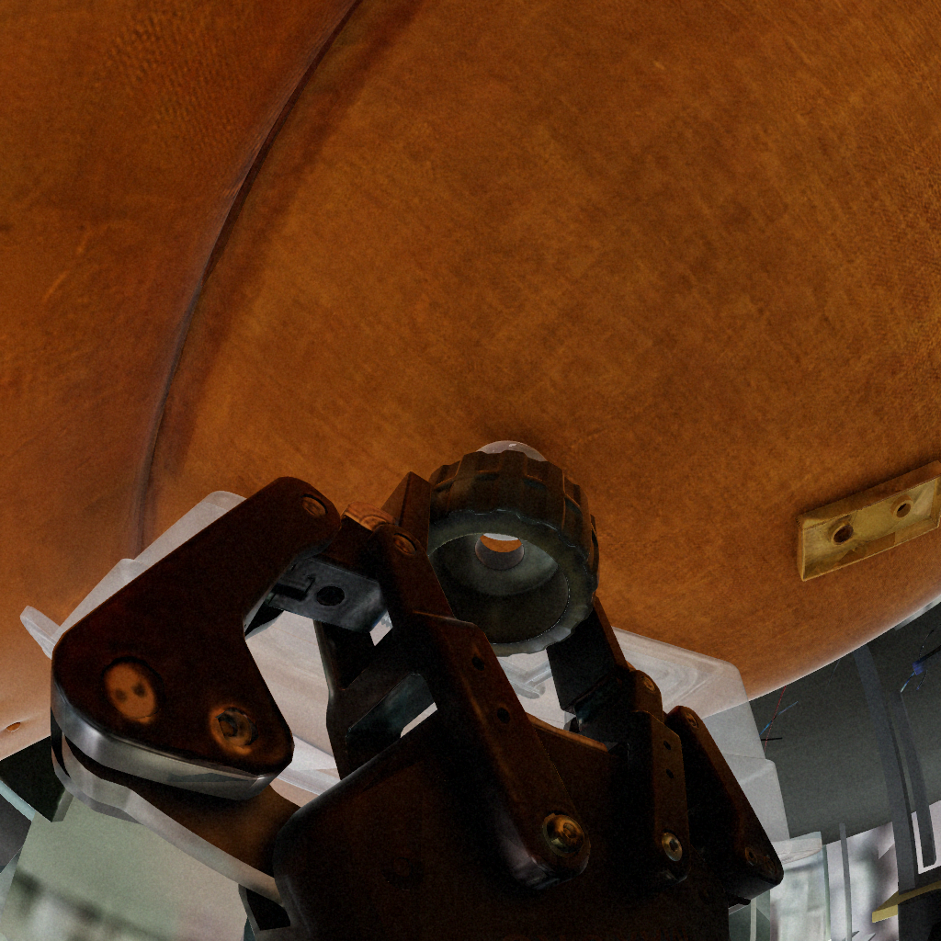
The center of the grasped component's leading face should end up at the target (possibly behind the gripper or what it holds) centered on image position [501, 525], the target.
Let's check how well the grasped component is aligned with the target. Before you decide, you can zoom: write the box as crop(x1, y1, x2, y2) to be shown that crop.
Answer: crop(410, 380, 670, 640)
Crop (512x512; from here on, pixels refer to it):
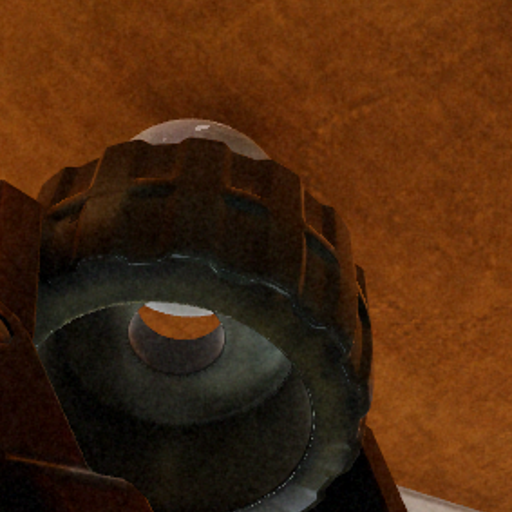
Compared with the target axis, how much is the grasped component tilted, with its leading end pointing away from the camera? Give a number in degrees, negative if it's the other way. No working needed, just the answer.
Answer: 10
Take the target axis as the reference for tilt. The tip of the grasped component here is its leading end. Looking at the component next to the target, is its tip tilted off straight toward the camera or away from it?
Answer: Its tip is tilted off away from the camera.
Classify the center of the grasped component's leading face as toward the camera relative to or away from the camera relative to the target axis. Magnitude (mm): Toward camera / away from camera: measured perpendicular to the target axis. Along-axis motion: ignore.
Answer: toward, 2.8 mm
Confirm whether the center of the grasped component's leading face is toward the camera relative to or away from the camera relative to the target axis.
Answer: toward
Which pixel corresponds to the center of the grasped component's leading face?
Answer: x=181, y=300
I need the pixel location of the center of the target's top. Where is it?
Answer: x=180, y=286
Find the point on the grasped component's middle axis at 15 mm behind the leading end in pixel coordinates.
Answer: x=173, y=357
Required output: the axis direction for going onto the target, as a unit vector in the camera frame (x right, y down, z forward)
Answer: [0.16, -0.62, 0.77]
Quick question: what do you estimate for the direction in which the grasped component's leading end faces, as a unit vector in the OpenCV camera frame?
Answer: [0.14, -0.47, 0.87]
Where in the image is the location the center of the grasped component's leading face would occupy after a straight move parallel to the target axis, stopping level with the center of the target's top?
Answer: x=185, y=275
